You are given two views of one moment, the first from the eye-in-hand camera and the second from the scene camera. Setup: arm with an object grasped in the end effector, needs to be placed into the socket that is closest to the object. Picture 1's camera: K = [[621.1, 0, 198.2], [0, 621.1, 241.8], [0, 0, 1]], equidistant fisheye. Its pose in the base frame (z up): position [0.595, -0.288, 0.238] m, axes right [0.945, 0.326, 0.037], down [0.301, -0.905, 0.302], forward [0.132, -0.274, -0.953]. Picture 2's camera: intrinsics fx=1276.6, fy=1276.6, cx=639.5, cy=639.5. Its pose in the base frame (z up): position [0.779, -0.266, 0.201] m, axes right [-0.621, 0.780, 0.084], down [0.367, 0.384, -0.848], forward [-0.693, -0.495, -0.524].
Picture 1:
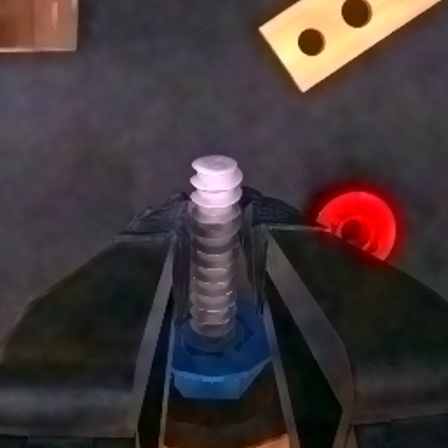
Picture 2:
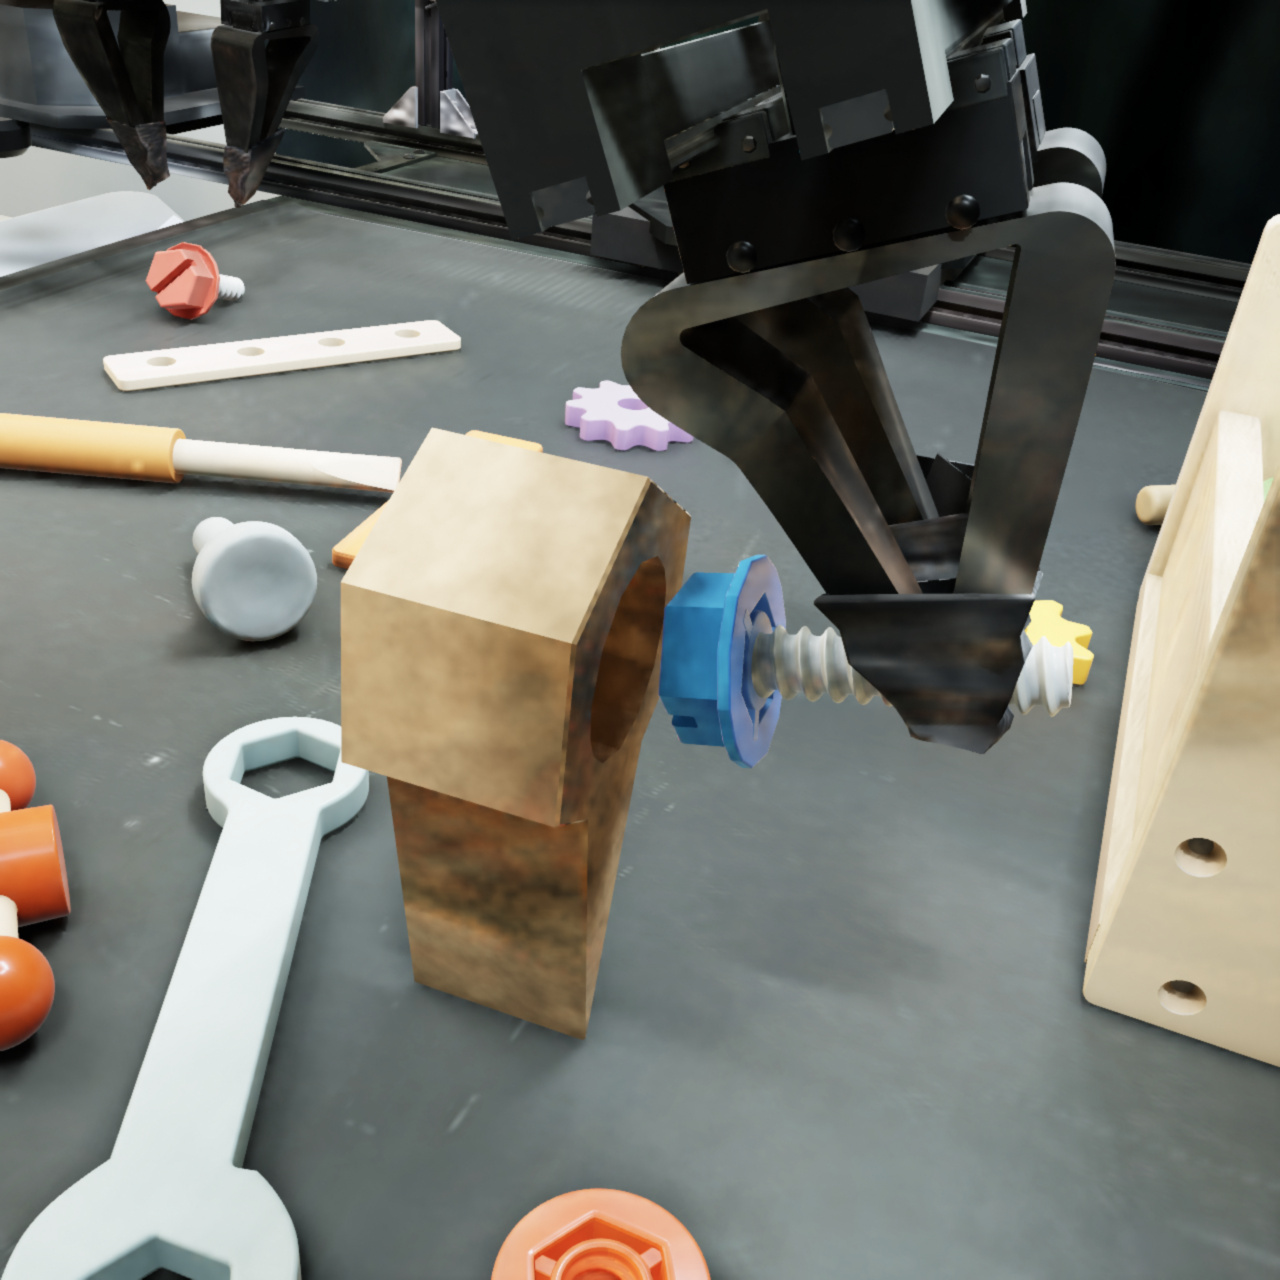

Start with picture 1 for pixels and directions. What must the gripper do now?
Tilt the object's tail end 13.0° farther from the camera, pivoting on its leading end. Move the object 3.0 mm farther from the camera. Then slide it straight in.
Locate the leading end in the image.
[211, 368]
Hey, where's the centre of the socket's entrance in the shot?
[211, 391]
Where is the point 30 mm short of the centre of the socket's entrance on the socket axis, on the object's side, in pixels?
[213, 293]
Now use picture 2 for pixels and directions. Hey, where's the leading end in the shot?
[683, 657]
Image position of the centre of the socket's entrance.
[630, 659]
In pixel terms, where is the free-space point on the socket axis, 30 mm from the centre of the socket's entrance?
[804, 705]
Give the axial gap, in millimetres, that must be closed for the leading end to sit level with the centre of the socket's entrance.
9.1 mm
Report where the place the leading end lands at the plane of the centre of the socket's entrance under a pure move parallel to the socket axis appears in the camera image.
[632, 643]
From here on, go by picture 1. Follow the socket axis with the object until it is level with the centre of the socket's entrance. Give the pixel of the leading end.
[211, 396]
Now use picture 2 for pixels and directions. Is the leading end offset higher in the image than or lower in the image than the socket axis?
Higher
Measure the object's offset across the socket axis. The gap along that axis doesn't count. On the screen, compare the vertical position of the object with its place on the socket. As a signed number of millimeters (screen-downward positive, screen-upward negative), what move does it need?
+2.6 mm
